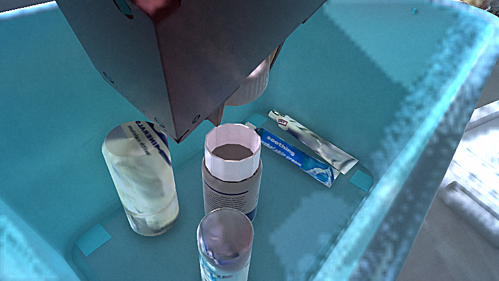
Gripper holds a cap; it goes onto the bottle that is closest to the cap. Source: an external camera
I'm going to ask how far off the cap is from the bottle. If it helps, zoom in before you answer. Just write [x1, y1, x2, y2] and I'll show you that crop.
[150, 0, 320, 170]
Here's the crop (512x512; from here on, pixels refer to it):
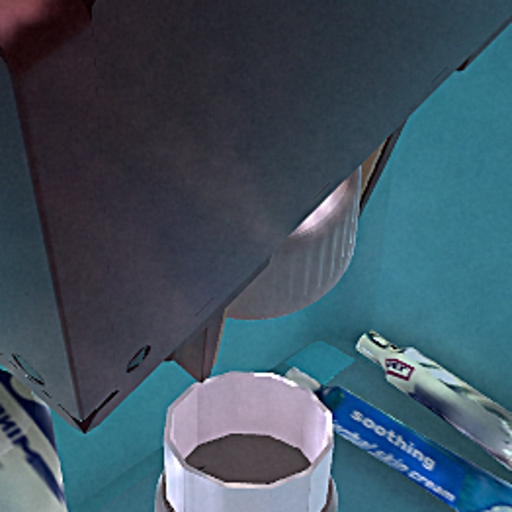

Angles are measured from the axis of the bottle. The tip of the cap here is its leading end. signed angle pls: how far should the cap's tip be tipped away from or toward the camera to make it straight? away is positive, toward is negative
-22°

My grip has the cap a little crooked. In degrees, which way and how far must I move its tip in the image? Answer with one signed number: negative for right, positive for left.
3°

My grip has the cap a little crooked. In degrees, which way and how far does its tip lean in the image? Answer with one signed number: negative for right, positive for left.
-3°

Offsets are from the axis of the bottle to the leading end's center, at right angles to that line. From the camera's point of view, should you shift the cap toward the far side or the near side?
The near side

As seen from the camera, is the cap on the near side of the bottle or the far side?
far
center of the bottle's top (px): (249, 426)
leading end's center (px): (252, 232)
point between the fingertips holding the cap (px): (246, 267)
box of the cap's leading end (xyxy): [147, 151, 355, 321]
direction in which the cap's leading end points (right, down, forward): [-0.02, 0.42, 0.91]
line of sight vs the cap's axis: 37°
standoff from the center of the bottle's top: 39.0 mm
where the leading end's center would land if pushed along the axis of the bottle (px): (247, 365)
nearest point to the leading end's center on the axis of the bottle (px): (254, 290)
